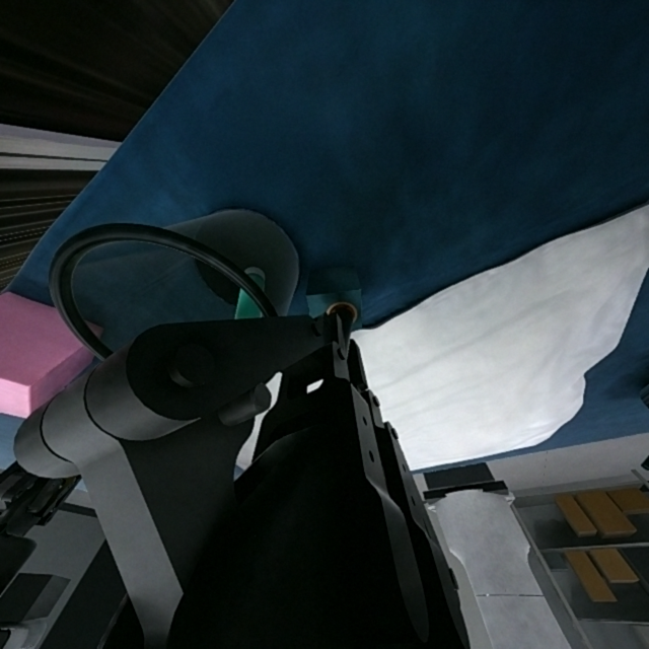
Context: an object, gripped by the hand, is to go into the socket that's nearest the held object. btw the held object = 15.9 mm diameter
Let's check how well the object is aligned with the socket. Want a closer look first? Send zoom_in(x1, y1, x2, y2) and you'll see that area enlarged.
zoom_in(270, 240, 380, 350)
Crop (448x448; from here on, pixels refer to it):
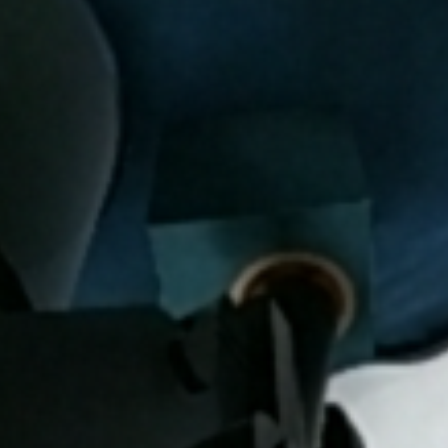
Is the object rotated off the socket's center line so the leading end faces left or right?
right
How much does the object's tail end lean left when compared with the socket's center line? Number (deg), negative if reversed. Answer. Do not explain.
10
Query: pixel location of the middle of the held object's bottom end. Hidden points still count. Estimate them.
(293, 314)
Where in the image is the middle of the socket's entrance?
(291, 306)
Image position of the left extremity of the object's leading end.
(247, 314)
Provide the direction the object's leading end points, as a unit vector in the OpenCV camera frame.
[0.19, -0.58, 0.79]
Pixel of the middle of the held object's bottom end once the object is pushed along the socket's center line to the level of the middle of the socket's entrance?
(292, 309)
